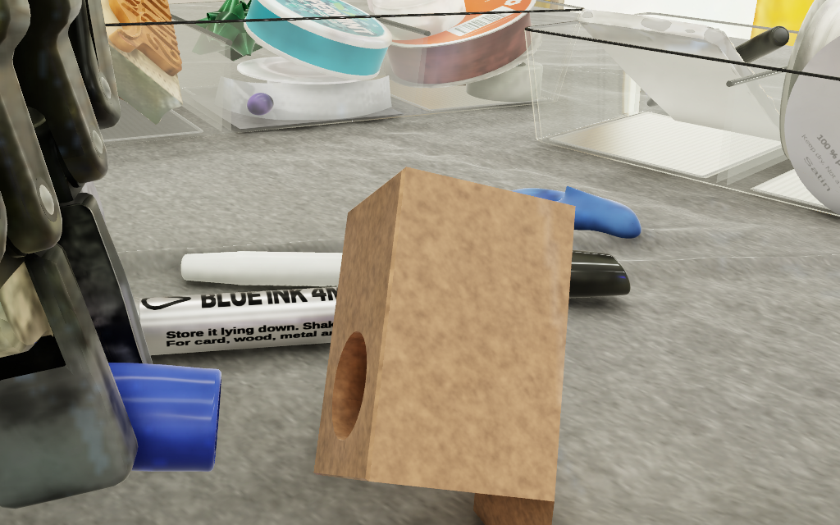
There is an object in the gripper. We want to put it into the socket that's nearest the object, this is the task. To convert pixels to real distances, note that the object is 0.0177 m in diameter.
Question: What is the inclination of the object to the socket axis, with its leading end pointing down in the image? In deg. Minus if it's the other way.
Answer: -5
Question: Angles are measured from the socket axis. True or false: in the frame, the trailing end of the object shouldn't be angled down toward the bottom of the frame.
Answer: True
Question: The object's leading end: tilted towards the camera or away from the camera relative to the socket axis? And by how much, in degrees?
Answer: towards, 10°
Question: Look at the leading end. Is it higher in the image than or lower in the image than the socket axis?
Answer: lower
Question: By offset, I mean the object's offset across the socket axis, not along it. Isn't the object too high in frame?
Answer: No
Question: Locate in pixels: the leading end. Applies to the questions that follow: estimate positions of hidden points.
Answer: [217, 420]
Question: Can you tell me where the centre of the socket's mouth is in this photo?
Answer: [348, 385]
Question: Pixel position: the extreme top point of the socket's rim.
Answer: [356, 331]
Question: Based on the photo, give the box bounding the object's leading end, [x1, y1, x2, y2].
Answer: [213, 369, 221, 471]
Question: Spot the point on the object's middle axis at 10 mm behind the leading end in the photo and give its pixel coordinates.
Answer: [156, 417]
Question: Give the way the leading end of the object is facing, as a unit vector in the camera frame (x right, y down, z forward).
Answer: [0.98, 0.07, 0.18]
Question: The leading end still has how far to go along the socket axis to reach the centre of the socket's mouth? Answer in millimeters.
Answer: 21.6 mm
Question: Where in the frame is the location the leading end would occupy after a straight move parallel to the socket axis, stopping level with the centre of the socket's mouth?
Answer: [339, 435]
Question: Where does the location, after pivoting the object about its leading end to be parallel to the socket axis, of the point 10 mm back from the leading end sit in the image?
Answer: [157, 412]
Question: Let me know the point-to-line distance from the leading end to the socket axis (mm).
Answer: 9.0 mm
